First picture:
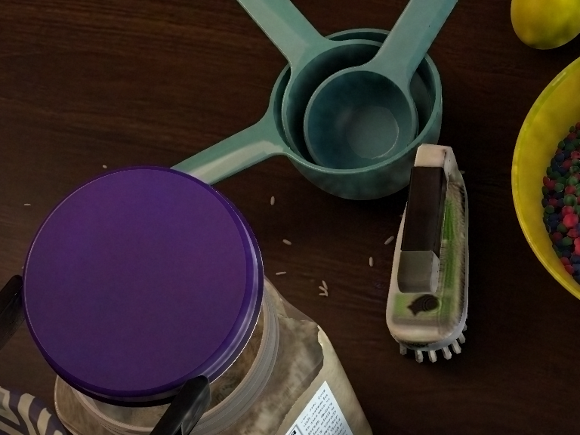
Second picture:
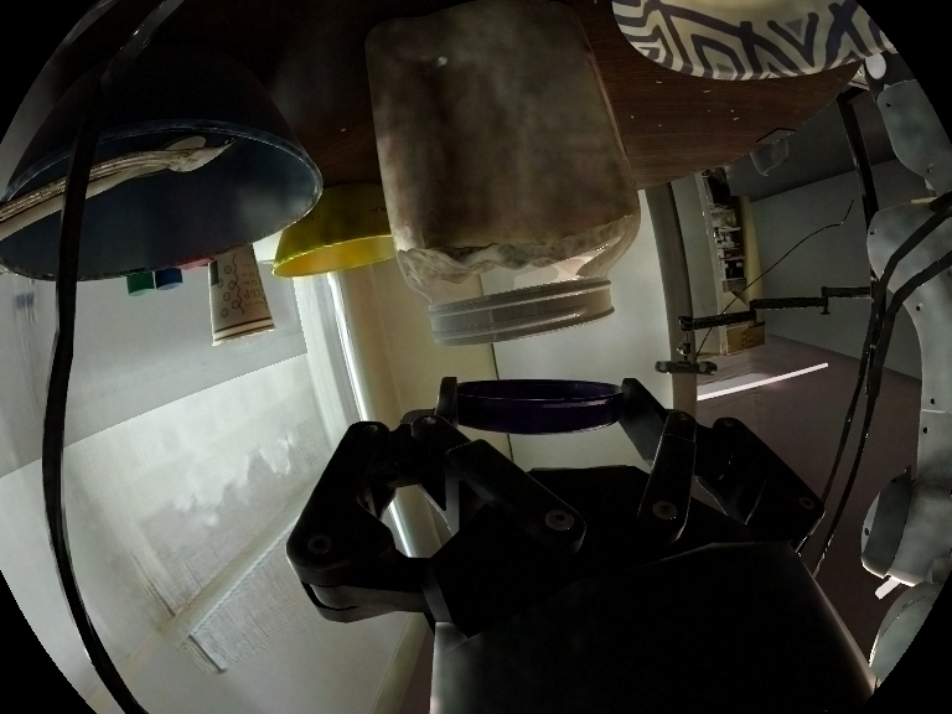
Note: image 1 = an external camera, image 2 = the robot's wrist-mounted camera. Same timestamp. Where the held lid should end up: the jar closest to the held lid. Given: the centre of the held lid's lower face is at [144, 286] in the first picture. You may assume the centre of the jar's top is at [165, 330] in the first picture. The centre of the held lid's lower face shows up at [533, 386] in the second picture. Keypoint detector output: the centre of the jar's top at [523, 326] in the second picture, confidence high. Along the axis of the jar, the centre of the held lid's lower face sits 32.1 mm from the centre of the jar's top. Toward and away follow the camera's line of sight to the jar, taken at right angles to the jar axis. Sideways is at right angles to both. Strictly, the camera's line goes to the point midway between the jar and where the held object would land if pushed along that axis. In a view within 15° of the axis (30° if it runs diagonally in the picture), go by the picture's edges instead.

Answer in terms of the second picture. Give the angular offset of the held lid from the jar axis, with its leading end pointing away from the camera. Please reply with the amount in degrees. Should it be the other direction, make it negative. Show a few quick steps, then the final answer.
Leading end at [533, 386]
10 mm back along its center line: [533, 406]
If it were straight, that would be at [536, 405]
The difference has a component of 1.1 px towards the camera
At about 0.64 px/mm, that's 1.1 / 0.64 = 1.7 mm
Its tail end leans asin(1.7 / 10) = 10° that way, so its leading end points away from the camera
So: 10
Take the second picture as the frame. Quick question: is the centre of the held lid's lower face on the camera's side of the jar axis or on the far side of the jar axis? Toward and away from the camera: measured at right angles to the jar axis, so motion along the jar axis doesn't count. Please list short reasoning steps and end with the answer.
The second picture: leading end at [533, 386], jar at [523, 326]
The first picture: leading end at [144, 286], jar at [165, 330]
Let g be the gap along the axis, d the offset away from the second picture's camera, and s the offset to the right in the second picture
s ≈ 0.3 mm
In the second picture it looks 31.4 mm out along the axis: 0.99 g - 0.12 d = 31.4
In the first picture it looks 3.5 mm across the axis (right is positive): 0.85 d - 0.52 s = 3.5
Solving: g = 32.2 mm, d = 4.3 mm
So: far side
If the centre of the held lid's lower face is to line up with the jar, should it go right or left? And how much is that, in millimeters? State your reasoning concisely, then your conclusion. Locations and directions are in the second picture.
Leading end at [533, 386], jar at [523, 326]
Gap along the axis ≈ 32.1 mm
Pushed straight on, it lands at [523, 325]
Its miss has a component of 0.6 px right
Scale that way ≈ 2.03 px/mm
Offset = 0.6 / 2.03 = 0.3 mm
So: left, 0.3 mm
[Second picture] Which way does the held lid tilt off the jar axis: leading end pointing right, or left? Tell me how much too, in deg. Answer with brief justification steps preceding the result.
Leading end at [533, 386]
10 mm back along its center line: [533, 406]
If it were straight, that would be at [536, 405]
The difference has a component of 3.0 px left
At about 1.92 px/mm, that's 3.0 / 1.92 = 1.6 mm
Its tail end leans asin(1.6 / 10) = 9° that way, so its leading end points right
So: right, 9 degrees
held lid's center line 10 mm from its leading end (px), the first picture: [138, 280]
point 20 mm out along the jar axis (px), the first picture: [150, 309]
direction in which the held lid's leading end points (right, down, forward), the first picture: [0.15, 0.29, 0.95]
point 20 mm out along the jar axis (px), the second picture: [529, 366]
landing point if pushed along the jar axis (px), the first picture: [168, 321]
